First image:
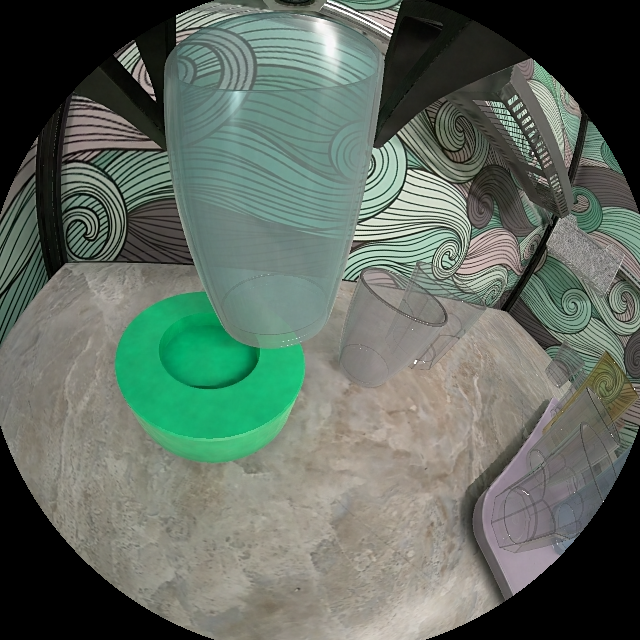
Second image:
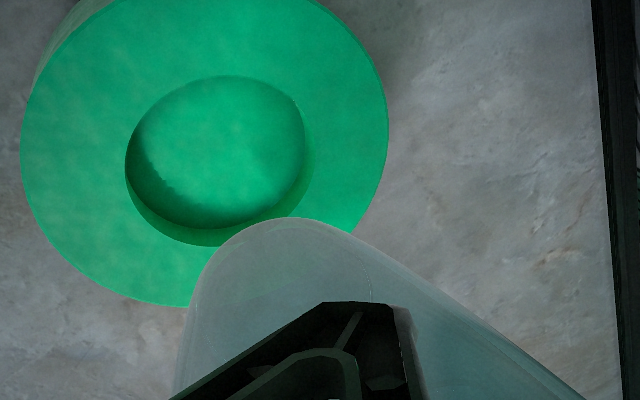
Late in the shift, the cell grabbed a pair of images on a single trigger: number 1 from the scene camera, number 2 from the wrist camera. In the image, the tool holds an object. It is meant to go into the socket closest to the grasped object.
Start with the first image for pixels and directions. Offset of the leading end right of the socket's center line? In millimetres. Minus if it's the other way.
34.3

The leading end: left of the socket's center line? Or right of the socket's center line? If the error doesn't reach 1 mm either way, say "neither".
Right

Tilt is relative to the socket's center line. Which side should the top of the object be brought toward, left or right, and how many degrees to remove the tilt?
Right, 14.5°
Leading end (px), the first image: [275, 310]
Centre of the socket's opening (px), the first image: [209, 345]
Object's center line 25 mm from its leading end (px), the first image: [272, 266]
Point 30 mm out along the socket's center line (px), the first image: [209, 303]
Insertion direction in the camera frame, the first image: [-0.30, 0.77, 0.56]
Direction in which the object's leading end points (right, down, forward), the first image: [-0.06, 0.78, 0.63]
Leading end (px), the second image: [284, 299]
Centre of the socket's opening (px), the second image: [225, 168]
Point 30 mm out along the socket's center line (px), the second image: [247, 216]
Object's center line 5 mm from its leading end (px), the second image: [287, 307]
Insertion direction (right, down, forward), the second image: [-0.34, -0.50, 0.80]
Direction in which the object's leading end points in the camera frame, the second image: [-0.26, -0.29, 0.92]
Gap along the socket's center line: 31.2 mm
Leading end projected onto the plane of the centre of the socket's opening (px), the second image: [259, 244]
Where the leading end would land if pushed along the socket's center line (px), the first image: [265, 351]

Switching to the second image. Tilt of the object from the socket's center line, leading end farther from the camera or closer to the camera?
Farther

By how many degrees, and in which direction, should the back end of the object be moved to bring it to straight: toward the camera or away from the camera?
14.5°, away from the camera
